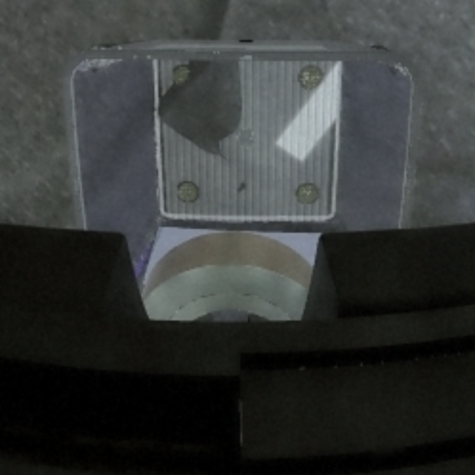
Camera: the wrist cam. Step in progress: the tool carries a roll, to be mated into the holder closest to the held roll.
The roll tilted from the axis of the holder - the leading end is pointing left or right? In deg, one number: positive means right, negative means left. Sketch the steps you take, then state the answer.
Leading end at (233, 308)
10 mm back along its center line: (232, 328)
If it were straight, that would be at (232, 328)
The difference has a component of 0.7 px right
At about 3.61 px/mm, that's 0.7 / 3.61 = 0.2 mm
Its rear end leans asin(0.2 / 10) = 1° that way, so its leading end points left
Answer: -1
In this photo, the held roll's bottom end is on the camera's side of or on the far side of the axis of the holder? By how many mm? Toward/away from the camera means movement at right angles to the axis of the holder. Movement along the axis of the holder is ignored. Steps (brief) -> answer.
Leading end at (233, 308), holder at (240, 220)
Gap along the axis ≈ 9.8 mm
Pushed straight in, it lands at (235, 289)
Its miss has a component of 69.3 px away from the camera
Scale that way ≈ 2.77 px/mm
Offset = 69.3 / 2.77 = 25.0 mm
Answer: 25.0 mm to the far side
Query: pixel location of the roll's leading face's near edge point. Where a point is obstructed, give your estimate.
(240, 230)
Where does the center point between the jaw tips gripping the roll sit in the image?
(233, 324)
